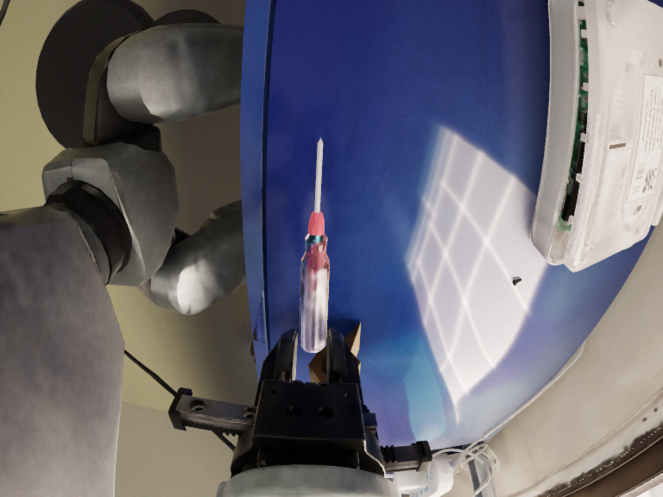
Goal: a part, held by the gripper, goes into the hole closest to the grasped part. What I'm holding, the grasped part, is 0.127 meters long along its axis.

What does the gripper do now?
Swing the part's back end 5° to the left and 12° toward the viewer, pivoting on its leading end. Move the part 14 mm to the right and 4 mm away from the viewer. Then push it straight in.

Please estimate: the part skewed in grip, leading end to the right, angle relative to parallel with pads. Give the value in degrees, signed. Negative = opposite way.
1
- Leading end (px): (312, 347)
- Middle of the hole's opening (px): (334, 363)
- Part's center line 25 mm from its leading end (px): (313, 316)
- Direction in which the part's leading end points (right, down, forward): [-0.05, 0.92, 0.39]
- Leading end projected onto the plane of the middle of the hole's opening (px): (315, 369)
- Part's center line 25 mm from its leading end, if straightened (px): (309, 321)
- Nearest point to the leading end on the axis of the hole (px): (333, 341)
